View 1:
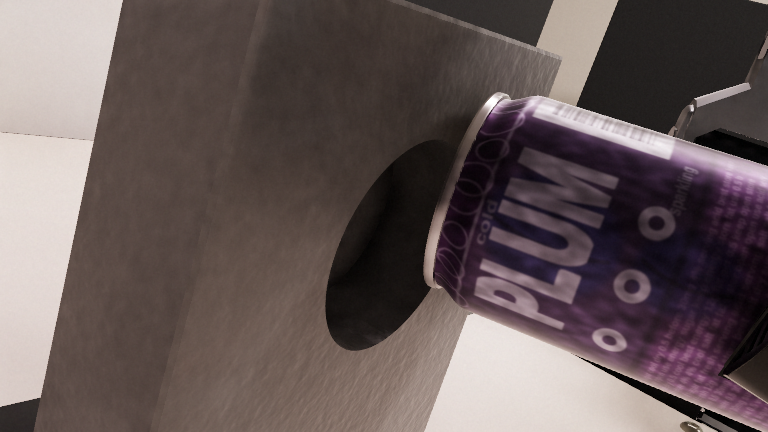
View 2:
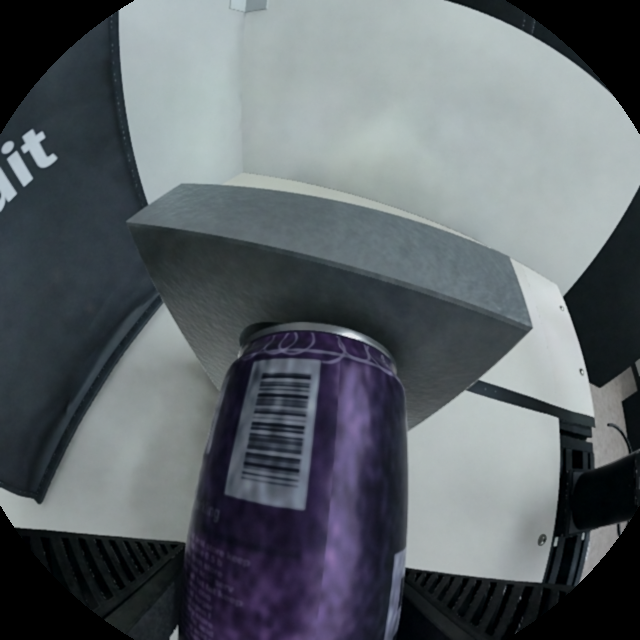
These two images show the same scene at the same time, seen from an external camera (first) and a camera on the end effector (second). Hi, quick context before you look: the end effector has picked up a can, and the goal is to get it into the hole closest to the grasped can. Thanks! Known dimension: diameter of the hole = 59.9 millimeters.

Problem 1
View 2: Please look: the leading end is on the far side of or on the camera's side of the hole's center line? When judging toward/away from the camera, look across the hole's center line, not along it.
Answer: Camera's side
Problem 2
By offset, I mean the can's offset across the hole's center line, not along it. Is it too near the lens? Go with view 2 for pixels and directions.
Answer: Yes
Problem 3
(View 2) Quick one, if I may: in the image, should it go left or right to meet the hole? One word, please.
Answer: left
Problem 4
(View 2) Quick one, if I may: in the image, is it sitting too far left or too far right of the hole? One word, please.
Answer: right
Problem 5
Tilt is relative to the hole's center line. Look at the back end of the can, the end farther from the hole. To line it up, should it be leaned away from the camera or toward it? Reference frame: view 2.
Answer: Away
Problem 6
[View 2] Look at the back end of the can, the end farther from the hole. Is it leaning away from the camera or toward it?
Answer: Toward it
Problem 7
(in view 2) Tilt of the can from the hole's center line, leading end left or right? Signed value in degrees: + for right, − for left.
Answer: -12.8
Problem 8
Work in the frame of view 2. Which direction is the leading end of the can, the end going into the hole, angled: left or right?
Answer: left
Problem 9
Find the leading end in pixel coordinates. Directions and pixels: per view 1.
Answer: (462, 189)
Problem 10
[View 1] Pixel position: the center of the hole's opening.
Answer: (402, 247)
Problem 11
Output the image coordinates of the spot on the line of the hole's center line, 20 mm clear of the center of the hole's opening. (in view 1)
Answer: (466, 281)
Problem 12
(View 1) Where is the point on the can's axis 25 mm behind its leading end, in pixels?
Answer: (555, 222)
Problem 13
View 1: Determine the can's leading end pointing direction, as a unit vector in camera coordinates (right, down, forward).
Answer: [-0.89, -0.34, 0.29]
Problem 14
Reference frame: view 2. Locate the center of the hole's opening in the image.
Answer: (303, 370)
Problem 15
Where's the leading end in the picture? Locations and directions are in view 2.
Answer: (316, 369)
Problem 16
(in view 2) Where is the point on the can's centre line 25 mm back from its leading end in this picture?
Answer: (308, 442)
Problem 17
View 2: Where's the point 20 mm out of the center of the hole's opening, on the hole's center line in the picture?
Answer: (285, 412)
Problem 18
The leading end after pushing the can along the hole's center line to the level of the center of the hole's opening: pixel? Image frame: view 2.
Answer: (323, 352)
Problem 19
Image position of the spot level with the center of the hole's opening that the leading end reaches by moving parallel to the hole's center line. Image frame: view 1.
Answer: (439, 179)
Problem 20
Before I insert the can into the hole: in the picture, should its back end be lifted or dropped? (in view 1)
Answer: Dropped
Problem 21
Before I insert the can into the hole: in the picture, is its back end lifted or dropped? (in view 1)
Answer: Lifted
